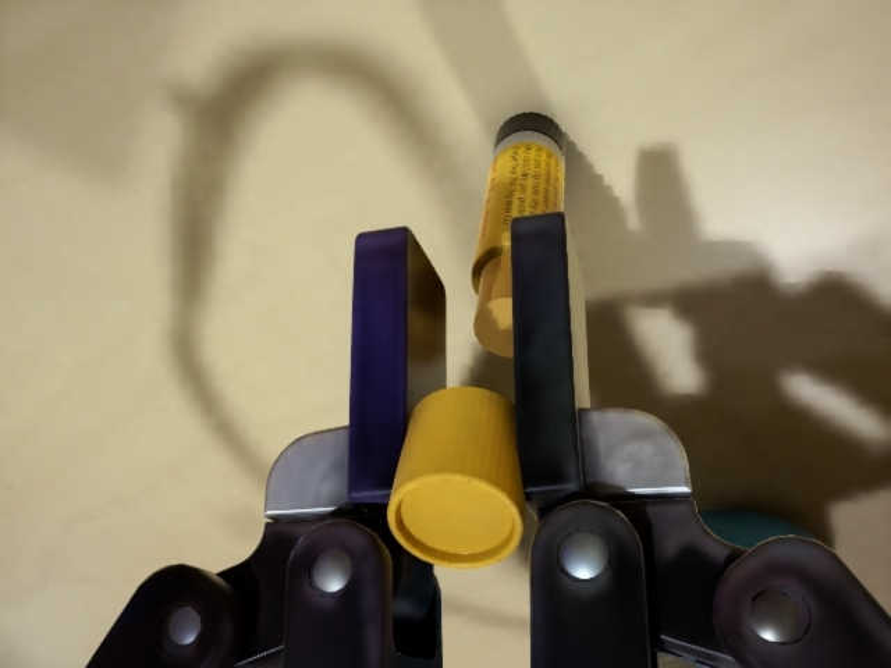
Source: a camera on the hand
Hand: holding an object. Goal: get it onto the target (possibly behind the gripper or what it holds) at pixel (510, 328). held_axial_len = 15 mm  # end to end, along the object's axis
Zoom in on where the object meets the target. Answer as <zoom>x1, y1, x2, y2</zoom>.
<zoom>200, 70, 690, 560</zoom>
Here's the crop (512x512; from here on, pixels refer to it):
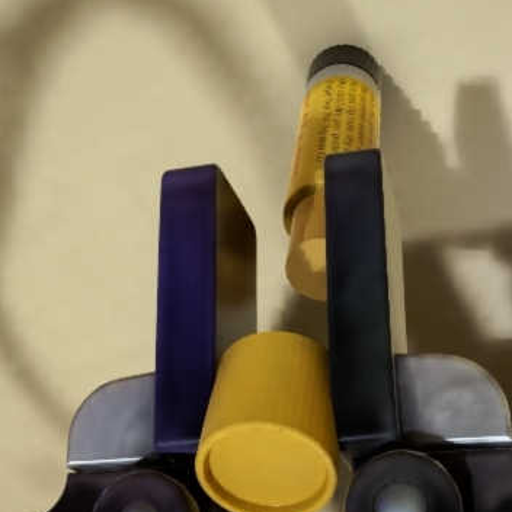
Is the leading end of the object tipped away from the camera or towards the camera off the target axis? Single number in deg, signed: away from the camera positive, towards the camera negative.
1.1
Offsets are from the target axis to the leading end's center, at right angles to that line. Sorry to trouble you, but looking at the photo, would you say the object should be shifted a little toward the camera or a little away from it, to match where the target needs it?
away
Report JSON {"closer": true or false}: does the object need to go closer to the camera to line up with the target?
{"closer": false}
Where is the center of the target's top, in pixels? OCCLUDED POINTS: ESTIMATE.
(323, 270)
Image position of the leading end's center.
(281, 379)
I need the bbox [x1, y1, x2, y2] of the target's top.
[285, 238, 362, 300]
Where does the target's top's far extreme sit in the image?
(319, 300)
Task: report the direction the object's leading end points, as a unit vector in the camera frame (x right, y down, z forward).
[0.13, -0.59, 0.80]
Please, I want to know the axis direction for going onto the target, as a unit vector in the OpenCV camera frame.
[0.12, -0.60, 0.79]
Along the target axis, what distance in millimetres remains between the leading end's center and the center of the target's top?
30.9 mm
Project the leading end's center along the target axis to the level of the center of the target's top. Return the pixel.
(302, 231)
